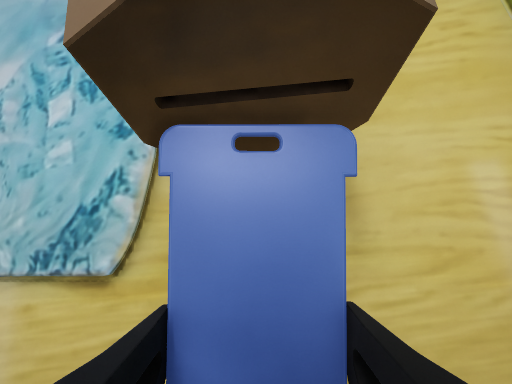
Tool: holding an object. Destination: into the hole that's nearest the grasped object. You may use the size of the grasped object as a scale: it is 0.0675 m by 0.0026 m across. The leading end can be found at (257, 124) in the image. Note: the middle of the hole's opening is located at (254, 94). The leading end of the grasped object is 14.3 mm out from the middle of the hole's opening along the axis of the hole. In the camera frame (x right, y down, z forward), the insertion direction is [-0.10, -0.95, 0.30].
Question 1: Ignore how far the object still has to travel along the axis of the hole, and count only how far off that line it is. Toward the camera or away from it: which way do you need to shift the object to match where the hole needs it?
Away
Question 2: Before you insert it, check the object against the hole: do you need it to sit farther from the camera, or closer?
Farther
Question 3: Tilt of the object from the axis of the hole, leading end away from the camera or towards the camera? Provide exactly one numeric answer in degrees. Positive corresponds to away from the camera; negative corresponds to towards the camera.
-15
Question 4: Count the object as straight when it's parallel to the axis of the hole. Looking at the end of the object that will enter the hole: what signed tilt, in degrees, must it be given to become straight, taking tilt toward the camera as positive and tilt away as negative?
-15°
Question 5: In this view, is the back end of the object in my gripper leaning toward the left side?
Yes
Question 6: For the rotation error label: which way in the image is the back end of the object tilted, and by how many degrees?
Left, 7°
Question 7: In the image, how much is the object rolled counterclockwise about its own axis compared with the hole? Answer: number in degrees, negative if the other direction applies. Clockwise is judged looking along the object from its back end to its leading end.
1
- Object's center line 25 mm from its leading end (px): (256, 197)
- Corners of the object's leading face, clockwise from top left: (171, 123), (343, 123), (341, 125), (173, 125)
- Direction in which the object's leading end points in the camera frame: [0.01, -1.00, 0.05]
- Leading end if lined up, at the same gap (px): (258, 128)
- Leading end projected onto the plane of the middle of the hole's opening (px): (253, 89)
